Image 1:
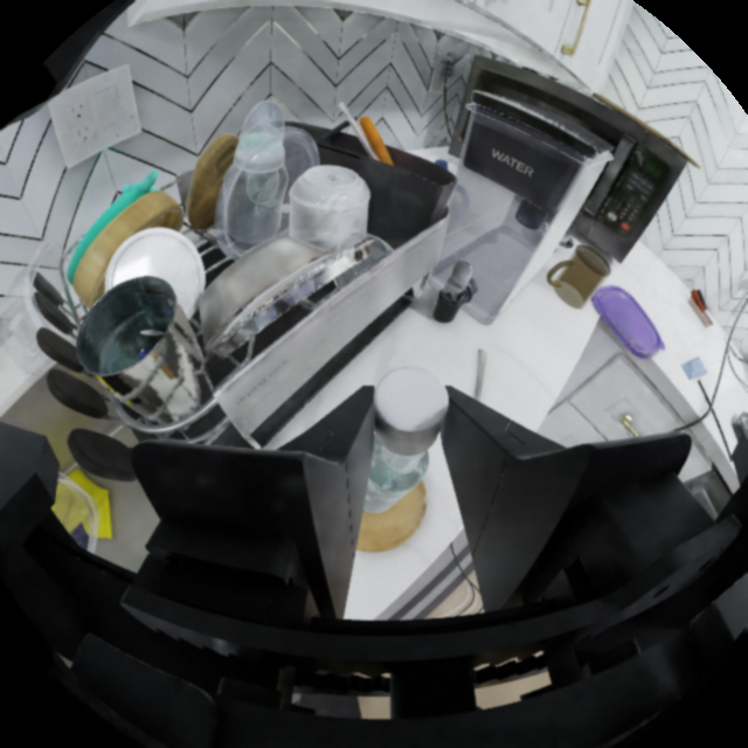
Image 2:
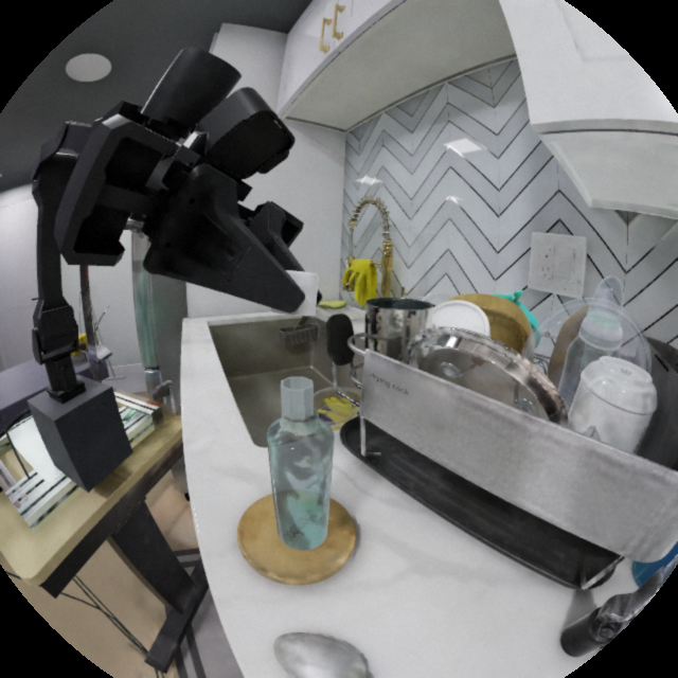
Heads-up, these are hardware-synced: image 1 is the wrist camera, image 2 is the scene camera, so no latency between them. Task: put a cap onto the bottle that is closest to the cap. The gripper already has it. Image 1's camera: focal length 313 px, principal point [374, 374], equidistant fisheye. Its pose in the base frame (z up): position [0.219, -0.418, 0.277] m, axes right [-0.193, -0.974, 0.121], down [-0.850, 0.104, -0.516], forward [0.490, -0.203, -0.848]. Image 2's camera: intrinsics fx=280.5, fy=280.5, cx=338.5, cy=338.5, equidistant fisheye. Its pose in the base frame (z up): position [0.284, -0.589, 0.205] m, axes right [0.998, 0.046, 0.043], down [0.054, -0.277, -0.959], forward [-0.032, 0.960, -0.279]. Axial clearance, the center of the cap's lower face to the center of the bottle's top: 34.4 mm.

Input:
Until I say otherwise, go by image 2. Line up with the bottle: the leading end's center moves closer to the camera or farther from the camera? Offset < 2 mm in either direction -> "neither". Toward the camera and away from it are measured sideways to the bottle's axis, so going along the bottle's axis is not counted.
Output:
closer
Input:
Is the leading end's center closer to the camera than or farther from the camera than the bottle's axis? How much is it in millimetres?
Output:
11 mm farther
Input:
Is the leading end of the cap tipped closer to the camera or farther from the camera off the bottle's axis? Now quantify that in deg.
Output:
7 deg closer
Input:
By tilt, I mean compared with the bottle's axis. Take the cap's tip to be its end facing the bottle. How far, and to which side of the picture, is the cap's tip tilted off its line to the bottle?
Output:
5° to the left
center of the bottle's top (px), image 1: [409, 442]
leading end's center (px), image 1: [407, 425]
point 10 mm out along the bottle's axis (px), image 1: [415, 434]
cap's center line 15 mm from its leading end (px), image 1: [410, 405]
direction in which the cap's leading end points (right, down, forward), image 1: [0.03, 0.54, 0.84]
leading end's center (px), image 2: [293, 313]
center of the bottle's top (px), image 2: [296, 383]
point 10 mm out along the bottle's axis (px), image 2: [296, 365]
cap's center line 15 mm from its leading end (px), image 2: [295, 284]
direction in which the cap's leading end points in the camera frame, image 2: [-0.11, 0.98, 0.14]
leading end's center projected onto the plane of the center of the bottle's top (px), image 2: [293, 375]
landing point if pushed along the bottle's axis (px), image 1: [390, 453]
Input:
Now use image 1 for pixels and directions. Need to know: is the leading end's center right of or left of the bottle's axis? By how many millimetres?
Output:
9 mm left
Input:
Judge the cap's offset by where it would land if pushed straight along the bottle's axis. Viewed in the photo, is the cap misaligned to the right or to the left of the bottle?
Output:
Left
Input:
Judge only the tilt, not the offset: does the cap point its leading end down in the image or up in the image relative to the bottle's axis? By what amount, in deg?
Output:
2 deg down
